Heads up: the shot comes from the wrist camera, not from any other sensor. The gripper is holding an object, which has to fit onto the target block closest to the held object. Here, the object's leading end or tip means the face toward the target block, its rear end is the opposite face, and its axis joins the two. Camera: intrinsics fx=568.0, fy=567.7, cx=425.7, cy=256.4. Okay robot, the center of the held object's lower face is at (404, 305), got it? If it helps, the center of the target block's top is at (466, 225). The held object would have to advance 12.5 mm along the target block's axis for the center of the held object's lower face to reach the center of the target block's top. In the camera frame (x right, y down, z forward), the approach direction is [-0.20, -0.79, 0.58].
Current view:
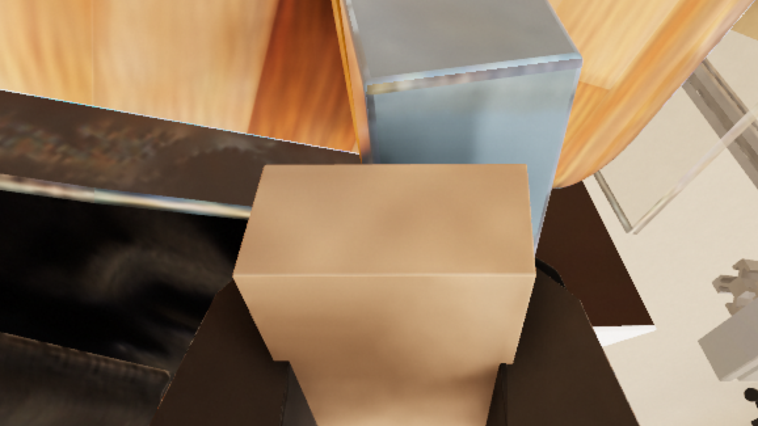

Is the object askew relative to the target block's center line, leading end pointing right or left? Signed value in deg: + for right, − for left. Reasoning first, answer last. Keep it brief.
Leading end at (404, 305)
10 mm back along its center line: (402, 365)
If it were straight, that would be at (417, 364)
The difference has a component of 14.1 px left
At about 7.03 px/mm, that's 14.1 / 7.03 = 2.0 mm
Its rear end leans asin(2.0 / 10) = 12° that way, so its leading end points right
Answer: 12
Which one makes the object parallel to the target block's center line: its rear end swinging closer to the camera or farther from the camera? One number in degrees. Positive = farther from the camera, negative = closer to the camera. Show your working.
Leading end at (404, 305)
10 mm back along its center line: (402, 365)
If it were straight, that would be at (417, 364)
The difference has a component of 1.2 px closer to the camera
At about 3.09 px/mm, that's 1.2 / 3.09 = 0.4 mm
Its rear end leans asin(0.4 / 10) = 2° that way, so its leading end points farther from the camera
Answer: 2
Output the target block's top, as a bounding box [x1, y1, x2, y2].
[360, 55, 589, 329]
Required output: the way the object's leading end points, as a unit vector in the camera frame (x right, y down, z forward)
[0.01, -0.80, 0.59]
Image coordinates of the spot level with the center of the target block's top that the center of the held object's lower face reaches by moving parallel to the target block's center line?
(391, 241)
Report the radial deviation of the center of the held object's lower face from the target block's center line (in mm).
12.7
